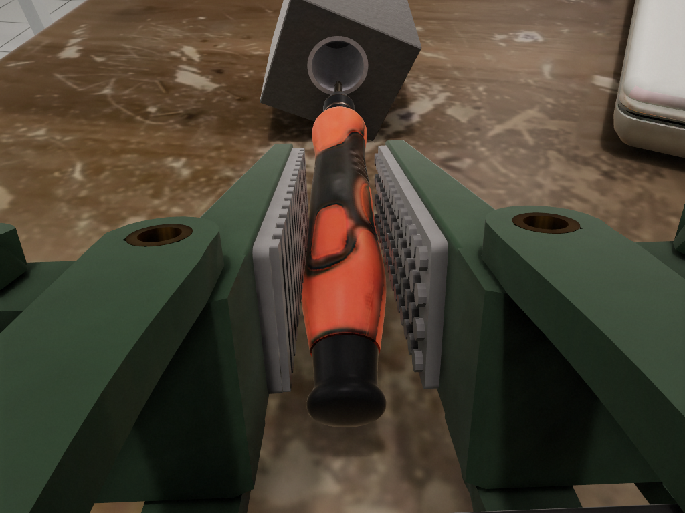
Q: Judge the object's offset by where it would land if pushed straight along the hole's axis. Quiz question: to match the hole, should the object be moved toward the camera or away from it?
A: Toward it
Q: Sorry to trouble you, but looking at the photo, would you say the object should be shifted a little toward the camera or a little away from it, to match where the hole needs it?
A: toward
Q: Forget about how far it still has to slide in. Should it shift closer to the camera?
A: Yes
